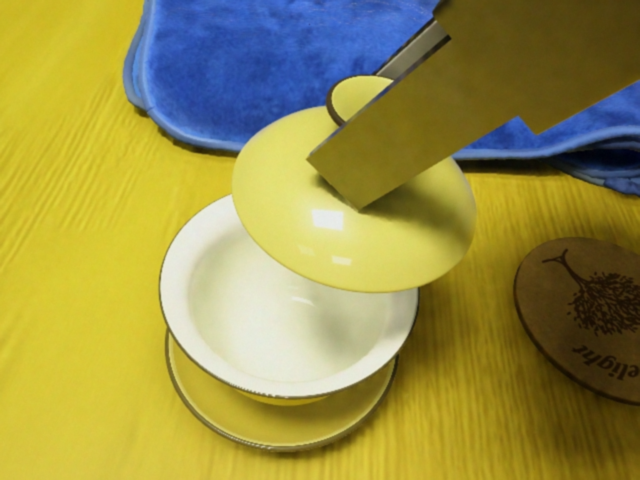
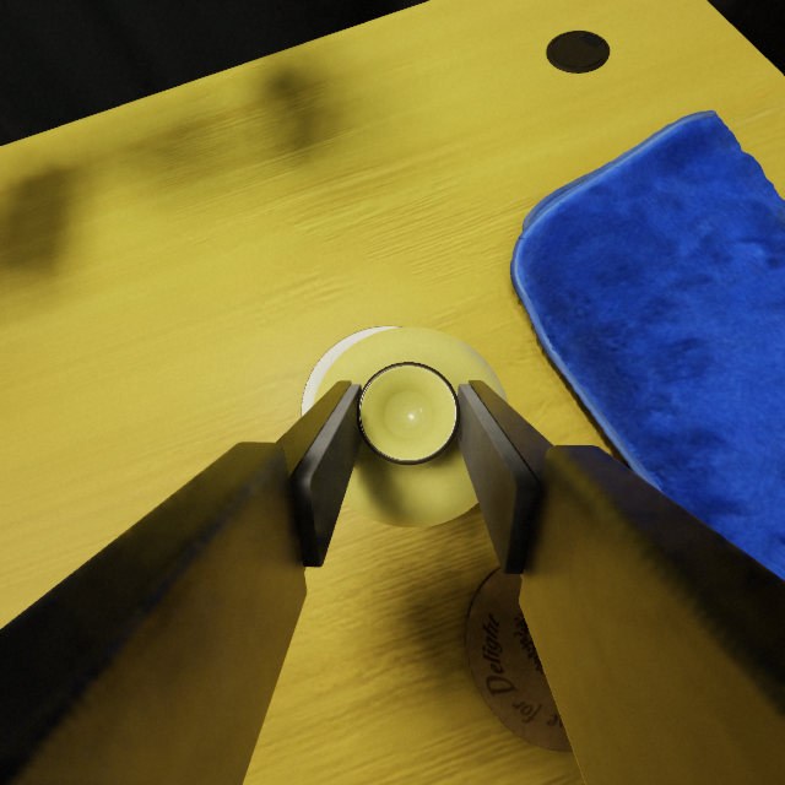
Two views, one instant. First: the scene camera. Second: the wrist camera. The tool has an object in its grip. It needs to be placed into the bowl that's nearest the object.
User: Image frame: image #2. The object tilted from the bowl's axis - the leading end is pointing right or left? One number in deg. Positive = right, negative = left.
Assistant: -1
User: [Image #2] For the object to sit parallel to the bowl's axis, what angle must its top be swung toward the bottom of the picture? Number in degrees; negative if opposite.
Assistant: -3
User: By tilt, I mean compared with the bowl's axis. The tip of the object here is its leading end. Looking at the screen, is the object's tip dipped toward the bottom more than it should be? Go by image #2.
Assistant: No
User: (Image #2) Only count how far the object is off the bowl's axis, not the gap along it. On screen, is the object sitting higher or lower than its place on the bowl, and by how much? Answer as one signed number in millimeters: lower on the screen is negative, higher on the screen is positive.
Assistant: -13 mm
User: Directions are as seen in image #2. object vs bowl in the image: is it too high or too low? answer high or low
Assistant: low
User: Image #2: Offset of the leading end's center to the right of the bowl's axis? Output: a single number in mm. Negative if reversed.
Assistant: 12
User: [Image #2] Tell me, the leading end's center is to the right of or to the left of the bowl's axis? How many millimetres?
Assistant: 12 mm right
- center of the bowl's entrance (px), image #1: (292, 273)
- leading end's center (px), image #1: (355, 190)
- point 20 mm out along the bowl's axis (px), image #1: (296, 237)
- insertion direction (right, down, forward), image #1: [-0.09, 0.64, 0.77]
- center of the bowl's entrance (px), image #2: (385, 405)
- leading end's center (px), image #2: (408, 421)
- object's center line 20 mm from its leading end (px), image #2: (408, 416)
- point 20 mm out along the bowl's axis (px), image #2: (381, 397)
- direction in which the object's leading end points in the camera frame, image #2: [0.06, 0.18, 0.98]
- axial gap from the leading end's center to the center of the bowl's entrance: 37 mm
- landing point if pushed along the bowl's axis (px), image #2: (409, 430)
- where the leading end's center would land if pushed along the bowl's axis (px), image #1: (341, 262)
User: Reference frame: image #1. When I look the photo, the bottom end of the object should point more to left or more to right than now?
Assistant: right
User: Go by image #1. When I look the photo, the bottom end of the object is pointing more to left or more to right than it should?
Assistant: left
